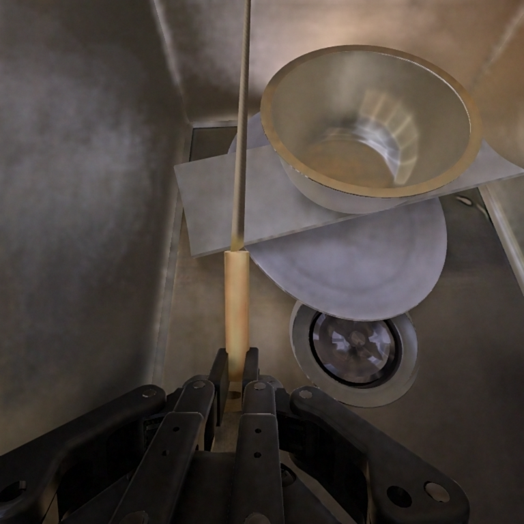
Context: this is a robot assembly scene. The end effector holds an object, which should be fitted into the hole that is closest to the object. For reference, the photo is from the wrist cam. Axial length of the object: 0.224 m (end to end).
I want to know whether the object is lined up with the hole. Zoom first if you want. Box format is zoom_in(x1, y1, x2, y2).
zoom_in(130, 280, 300, 450)
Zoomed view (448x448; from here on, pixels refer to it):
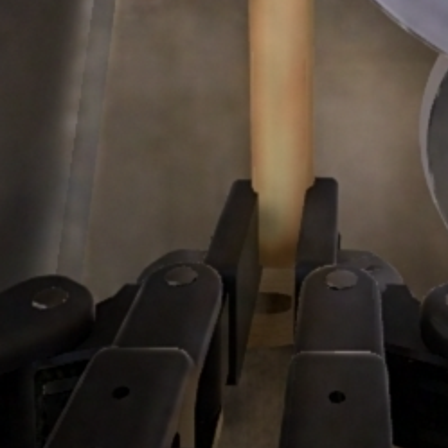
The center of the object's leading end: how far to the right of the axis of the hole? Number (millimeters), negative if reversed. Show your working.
Leading end at [283, 254], hole at [258, 302]
Gap along the axis ≈ 10.8 mm
Pushed straight in, it lands at [283, 307]
Its miss has a component of 24.4 px to the right
Scale that way ≈ 4.71 px/mm
Offset = 24.4 / 4.71 = 5.2 mm
So: +5.2
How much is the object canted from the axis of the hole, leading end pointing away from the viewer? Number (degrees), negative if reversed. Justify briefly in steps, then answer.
If it were straight, the object would be seen about 73° from end-on
It's seen about 59° from end-on
Its rear end leans 73 - 59 = 14° toward the viewer, so its leading end points away from the viewer
So: +14
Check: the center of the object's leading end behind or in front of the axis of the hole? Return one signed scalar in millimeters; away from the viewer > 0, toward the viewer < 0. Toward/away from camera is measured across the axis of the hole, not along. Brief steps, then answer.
Leading end at [283, 254], hole at [258, 302]
Gap along the axis ≈ 10.8 mm
Pushed straight in, it lands at [283, 307]
Its miss has a component of 5.4 px toward the viewer
Scale that way ≈ 1.82 px/mm
Offset = 5.4 / 1.82 = 3.0 mm
So: -3.0
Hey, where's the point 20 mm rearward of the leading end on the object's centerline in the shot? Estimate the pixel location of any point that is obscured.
[285, 166]
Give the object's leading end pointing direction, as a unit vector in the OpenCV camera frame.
[-0.03, 0.99, 0.15]
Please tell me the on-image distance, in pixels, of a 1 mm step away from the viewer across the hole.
1.8
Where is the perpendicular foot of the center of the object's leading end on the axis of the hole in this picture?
[259, 251]
